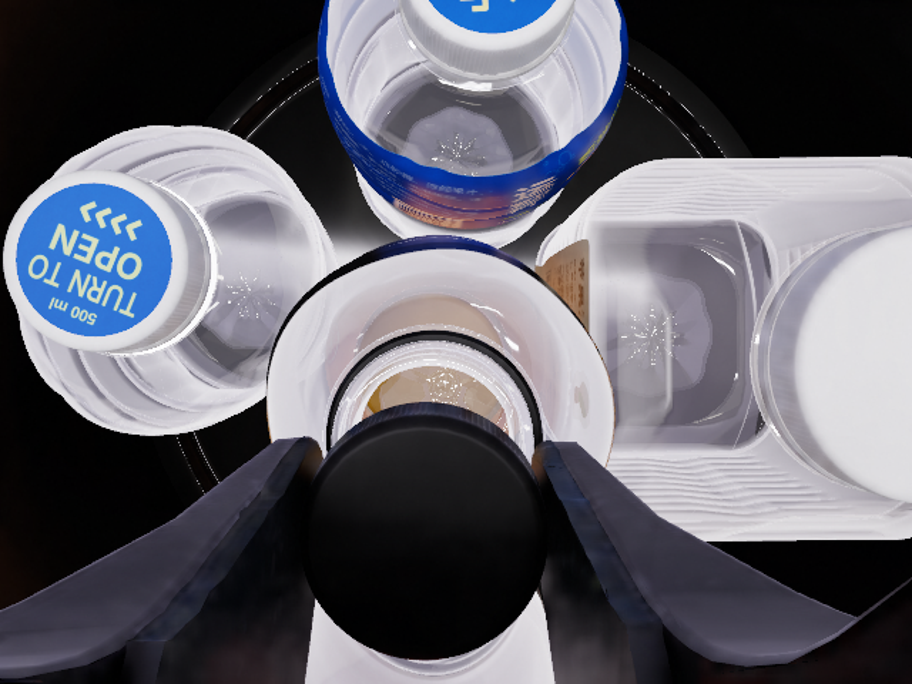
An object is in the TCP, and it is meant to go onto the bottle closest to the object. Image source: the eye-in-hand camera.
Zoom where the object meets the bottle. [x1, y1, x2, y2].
[130, 184, 630, 684]
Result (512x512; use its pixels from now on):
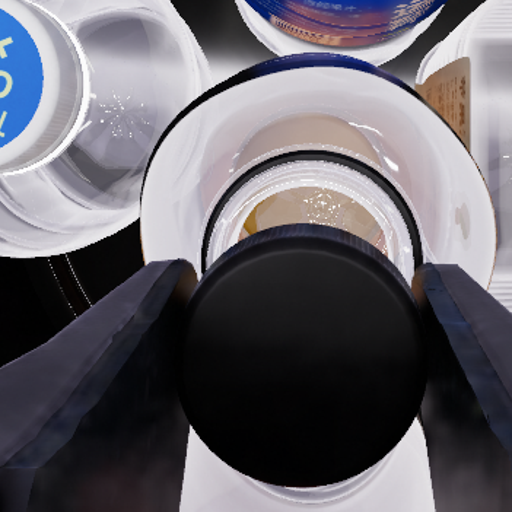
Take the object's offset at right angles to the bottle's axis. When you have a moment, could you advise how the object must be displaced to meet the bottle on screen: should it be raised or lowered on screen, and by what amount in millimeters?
Raised, 8.5 mm
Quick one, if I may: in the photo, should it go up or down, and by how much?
Up, 8.5 mm
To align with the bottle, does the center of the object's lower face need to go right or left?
Right
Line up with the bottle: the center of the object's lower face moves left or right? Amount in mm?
Right, 0.6 mm
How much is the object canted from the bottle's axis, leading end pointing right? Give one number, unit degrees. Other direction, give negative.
0
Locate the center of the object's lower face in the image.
[303, 342]
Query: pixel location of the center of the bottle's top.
[308, 270]
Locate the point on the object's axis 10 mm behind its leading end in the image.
[301, 362]
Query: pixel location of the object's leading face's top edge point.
[302, 222]
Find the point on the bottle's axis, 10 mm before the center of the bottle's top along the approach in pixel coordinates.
[306, 280]
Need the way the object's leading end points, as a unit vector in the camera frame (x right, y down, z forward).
[0.00, -0.07, 1.00]
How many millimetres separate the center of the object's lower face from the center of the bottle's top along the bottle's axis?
Unclear when looking along the axis: probably 0 to 14 mm. A look from the side would settle it.
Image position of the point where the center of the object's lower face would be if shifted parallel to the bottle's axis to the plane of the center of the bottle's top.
[304, 336]
